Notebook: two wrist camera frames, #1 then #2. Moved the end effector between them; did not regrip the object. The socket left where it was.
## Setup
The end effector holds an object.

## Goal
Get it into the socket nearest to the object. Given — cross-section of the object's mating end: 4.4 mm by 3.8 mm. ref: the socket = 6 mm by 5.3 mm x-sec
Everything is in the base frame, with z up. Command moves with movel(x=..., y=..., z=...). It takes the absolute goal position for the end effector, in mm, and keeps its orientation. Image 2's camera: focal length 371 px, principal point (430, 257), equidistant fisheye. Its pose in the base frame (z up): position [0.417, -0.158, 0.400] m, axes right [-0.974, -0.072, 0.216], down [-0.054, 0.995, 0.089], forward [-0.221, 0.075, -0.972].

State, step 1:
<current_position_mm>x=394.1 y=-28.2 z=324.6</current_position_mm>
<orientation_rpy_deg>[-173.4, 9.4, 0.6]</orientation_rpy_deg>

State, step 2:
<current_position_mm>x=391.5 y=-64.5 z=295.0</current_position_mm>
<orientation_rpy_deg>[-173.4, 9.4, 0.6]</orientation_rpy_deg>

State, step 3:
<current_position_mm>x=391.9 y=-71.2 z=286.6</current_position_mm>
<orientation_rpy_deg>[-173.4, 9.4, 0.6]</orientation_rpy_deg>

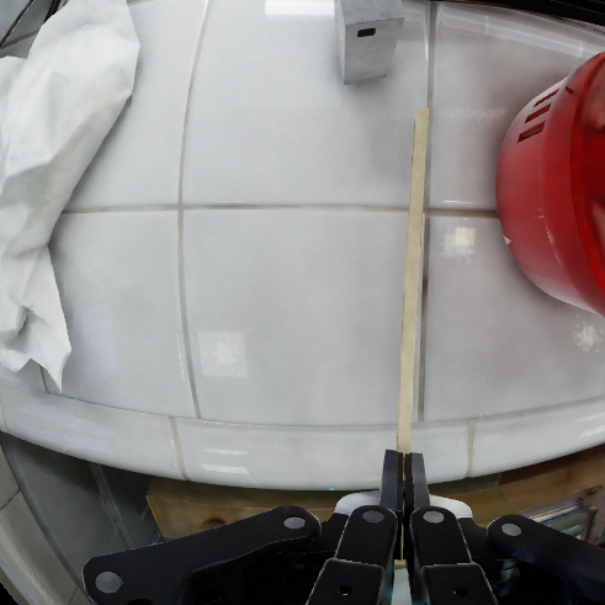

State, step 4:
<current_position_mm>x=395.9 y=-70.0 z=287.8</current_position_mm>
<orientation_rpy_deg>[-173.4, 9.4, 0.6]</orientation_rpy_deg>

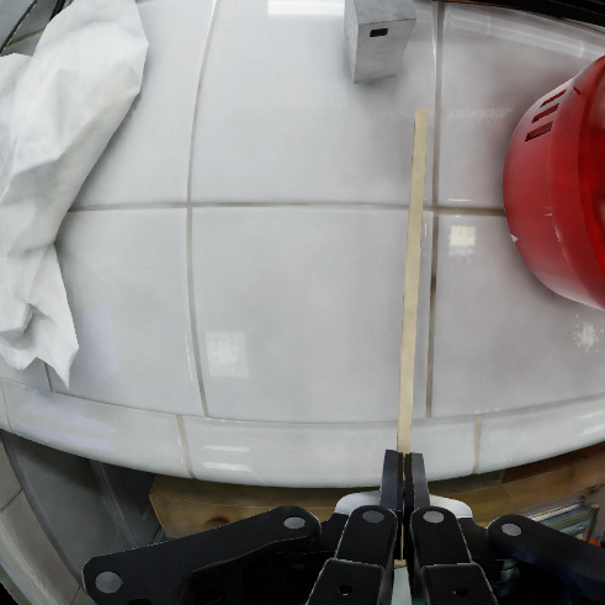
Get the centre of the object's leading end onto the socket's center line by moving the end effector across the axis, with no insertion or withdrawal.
movel(x=405.4, y=-67.2, z=292.8)
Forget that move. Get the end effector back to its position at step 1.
movel(x=394.1, y=-28.2, z=324.6)
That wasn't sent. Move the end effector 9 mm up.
movel(x=395.9, y=-70.0, z=296.8)
